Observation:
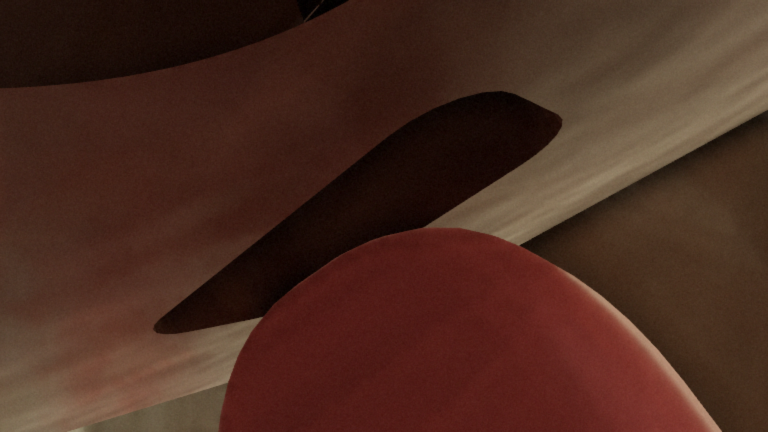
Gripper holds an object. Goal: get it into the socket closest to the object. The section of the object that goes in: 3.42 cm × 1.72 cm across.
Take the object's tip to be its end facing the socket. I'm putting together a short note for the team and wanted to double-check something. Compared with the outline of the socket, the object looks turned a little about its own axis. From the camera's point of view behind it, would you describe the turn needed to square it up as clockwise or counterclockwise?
Counterclockwise
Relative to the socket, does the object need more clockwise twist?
No.
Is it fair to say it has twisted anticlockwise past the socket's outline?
No
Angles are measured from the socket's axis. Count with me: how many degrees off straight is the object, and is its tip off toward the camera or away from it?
9.7 degrees, away from the camera.
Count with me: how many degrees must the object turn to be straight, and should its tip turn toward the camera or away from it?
9.7 degrees, toward the camera.
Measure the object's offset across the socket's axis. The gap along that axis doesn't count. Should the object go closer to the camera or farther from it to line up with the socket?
Closer
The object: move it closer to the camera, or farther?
Closer
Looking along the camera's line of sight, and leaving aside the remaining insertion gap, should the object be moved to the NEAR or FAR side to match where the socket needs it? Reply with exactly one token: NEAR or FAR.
NEAR
